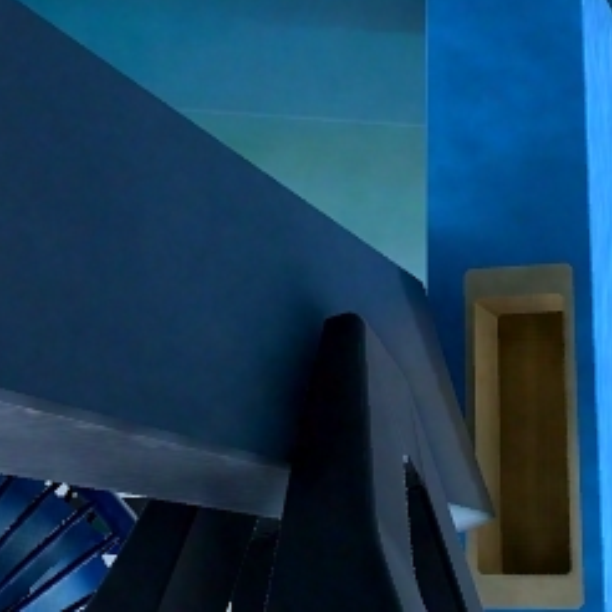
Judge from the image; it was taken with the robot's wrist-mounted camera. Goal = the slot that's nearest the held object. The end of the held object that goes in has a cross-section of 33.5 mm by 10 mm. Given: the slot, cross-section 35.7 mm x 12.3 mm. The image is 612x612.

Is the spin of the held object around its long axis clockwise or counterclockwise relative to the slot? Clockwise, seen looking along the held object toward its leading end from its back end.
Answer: counterclockwise
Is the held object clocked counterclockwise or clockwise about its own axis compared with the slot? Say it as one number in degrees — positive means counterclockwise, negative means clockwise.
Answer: 18
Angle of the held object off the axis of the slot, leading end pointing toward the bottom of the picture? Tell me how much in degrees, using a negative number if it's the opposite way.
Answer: 1
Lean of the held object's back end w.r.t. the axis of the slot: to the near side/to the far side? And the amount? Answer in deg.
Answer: 1° to the far side
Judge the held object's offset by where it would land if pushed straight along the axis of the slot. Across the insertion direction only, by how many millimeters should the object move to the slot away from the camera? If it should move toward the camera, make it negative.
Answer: -13.0 mm
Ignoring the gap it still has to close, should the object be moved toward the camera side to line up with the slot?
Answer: Yes
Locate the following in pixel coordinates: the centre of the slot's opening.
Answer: [520, 430]
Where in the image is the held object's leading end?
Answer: [424, 407]
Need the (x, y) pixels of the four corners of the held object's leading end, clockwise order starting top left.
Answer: [357, 305], [422, 279], [498, 519], [426, 544]
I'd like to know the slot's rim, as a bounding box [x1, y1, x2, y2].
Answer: [474, 293, 571, 575]
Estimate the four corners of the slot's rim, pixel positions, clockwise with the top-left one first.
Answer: [474, 298], [563, 293], [571, 575], [477, 574]
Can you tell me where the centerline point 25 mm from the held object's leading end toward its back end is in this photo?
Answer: [359, 379]
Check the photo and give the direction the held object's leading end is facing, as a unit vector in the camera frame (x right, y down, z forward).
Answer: [0.33, 0.32, 0.89]
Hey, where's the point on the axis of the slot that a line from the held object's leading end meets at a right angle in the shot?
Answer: [518, 430]
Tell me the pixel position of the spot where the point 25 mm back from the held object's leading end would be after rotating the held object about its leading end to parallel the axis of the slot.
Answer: [360, 382]
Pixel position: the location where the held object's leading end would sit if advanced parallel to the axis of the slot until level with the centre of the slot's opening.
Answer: [427, 408]
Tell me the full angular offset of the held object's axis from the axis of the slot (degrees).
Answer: 1
